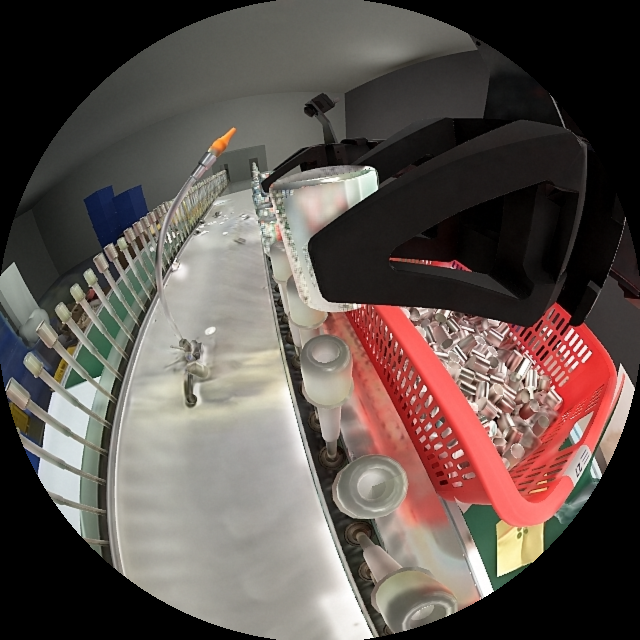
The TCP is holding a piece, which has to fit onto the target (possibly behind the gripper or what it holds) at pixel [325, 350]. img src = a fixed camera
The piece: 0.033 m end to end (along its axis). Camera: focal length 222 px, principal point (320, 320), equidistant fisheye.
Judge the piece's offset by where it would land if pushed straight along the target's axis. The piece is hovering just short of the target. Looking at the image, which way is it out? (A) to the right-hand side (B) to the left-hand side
A
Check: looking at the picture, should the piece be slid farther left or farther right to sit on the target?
Farther left
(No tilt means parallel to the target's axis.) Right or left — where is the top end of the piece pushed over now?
It is pushed over to the left.
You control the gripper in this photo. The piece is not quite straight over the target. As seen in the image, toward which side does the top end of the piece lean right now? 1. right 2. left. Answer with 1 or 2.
2
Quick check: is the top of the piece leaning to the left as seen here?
Yes.
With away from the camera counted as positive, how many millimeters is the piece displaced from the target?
3.2 mm
